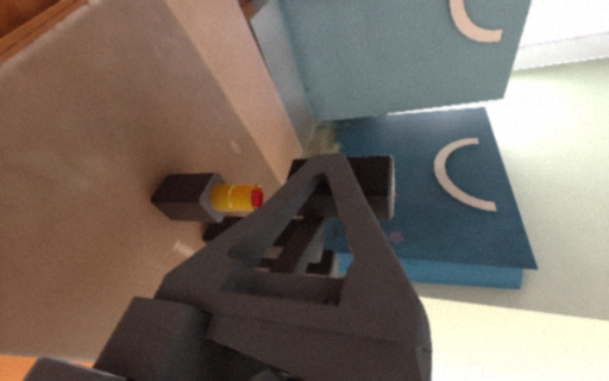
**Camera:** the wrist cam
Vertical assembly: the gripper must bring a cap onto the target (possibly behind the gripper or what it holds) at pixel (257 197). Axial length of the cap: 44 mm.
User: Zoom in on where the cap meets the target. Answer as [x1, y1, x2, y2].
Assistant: [200, 80, 410, 290]
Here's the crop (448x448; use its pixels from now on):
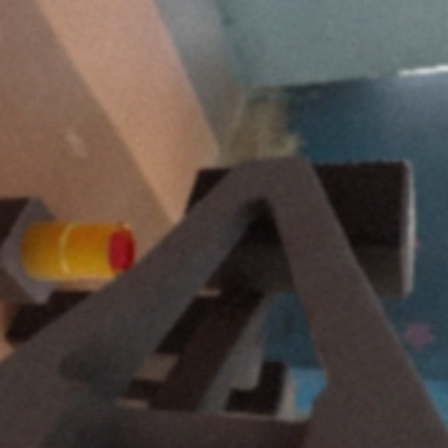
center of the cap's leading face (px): [203, 229]
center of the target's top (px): [121, 251]
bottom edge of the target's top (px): [121, 279]
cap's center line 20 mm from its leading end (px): [291, 229]
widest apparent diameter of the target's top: 55 px
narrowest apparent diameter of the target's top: 29 px
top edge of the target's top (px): [121, 223]
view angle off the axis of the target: 59°
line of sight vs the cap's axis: 67°
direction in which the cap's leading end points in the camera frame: [-0.93, -0.01, 0.36]
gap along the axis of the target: 21.2 mm
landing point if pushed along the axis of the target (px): [121, 230]
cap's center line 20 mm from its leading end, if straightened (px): [291, 228]
